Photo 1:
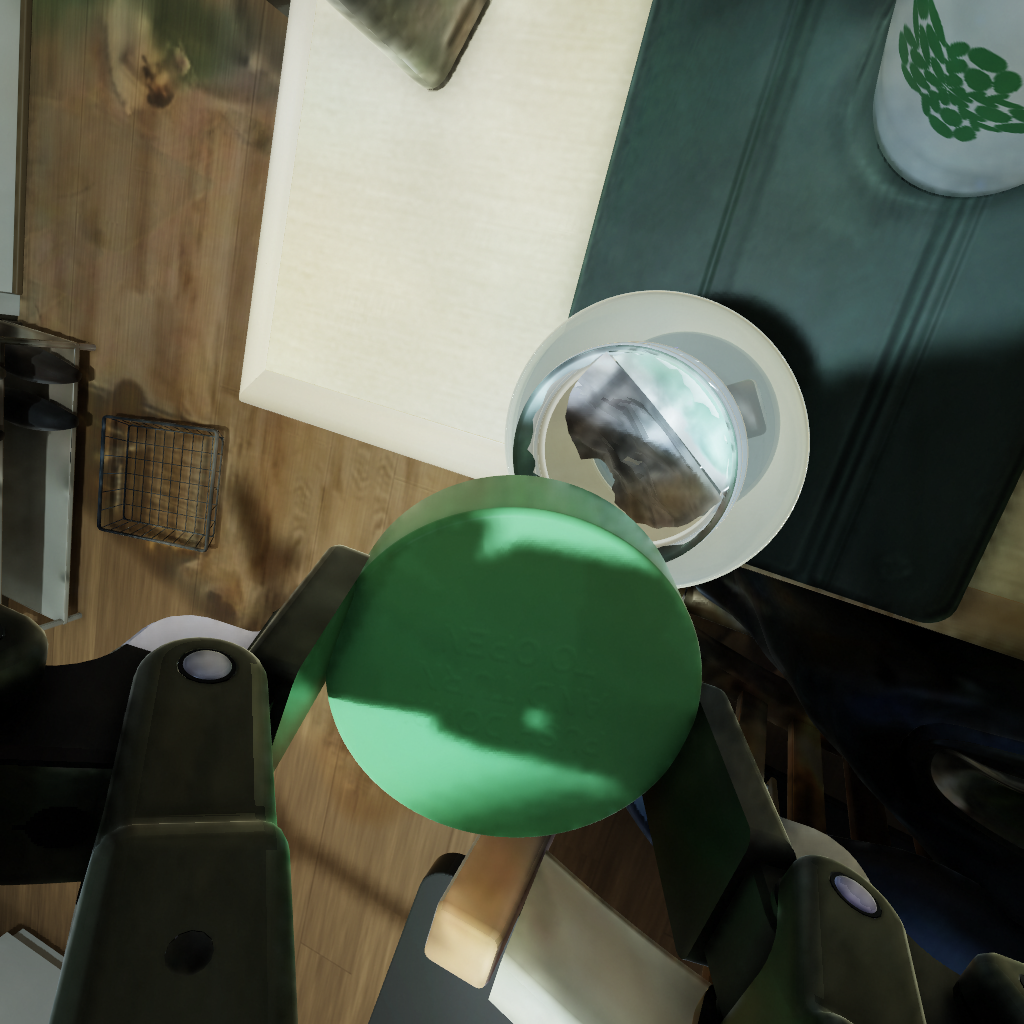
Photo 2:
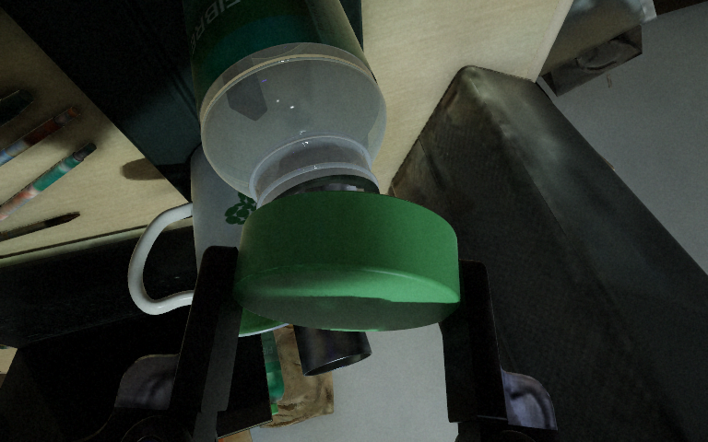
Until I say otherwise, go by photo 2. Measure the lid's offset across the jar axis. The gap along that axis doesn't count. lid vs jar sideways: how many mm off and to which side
5.3 mm, right
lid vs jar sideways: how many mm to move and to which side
5.3 mm, left
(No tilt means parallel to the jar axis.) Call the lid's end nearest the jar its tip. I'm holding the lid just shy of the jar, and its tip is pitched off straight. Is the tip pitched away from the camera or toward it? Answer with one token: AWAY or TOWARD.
AWAY
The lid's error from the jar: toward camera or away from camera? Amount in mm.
Toward camera, 31.8 mm.
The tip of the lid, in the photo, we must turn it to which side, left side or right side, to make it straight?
left
